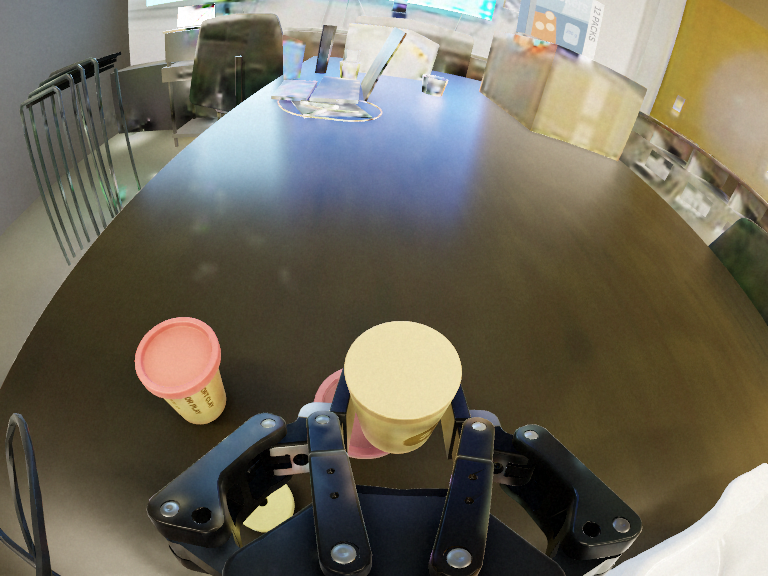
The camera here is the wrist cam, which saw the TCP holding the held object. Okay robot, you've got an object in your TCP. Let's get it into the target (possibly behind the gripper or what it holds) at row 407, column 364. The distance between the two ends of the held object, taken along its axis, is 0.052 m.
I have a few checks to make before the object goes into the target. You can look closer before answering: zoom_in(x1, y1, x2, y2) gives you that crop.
zoom_in(250, 306, 520, 576)
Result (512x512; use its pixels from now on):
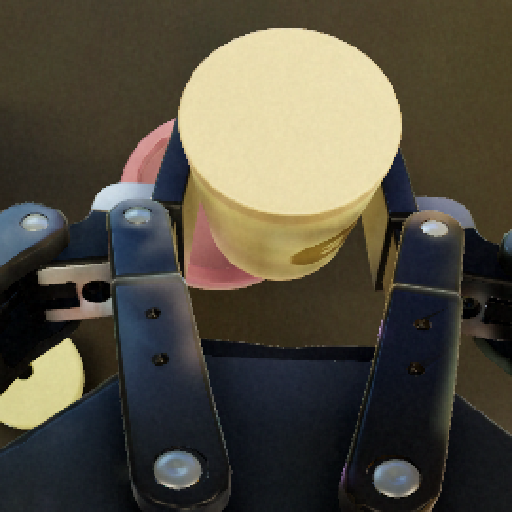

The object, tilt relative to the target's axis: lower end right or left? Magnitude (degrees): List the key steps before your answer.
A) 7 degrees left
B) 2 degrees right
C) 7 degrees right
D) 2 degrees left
Lower end at x=278, y=216
50 mm back along its center line: x=290, y=118
If it were straight, that would be at x=322, y=119
The difference has a component of 30.6 px left
At about 4.8 px/mm, that's 30.6 / 4.8 = 6.4 mm
Its back end leans asin(6.4 / 50) = 7° that way, so its lower end points right
Answer: C

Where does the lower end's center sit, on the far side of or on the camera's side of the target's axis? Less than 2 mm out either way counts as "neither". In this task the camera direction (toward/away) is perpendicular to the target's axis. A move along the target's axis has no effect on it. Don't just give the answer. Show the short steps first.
Lower end at x=278, y=216, target at x=217, y=192
Gap along the axis ≈ 4.3 mm
Pushed straight in, it lands at x=275, y=222
Its miss has a component of 10.5 px towards the camera
Scale that way ≈ 3.19 px/mm
Offset = 10.5 / 3.19 = 3.3 mm
Answer: camera's side

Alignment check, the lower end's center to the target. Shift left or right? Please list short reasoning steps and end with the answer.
Lower end at x=278, y=216, target at x=217, y=192
Gap along the axis ≈ 4.3 mm
Pushed straight in, it lands at x=275, y=222
Its miss has a component of 65.1 px right
Scale that way ≈ 3.61 px/mm
Offset = 65.1 / 3.61 = 18.0 mm
Answer: left

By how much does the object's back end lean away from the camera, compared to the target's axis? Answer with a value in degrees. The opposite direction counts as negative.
-2
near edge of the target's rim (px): x=190, y=263
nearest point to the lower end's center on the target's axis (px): x=219, y=185
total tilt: 8 degrees
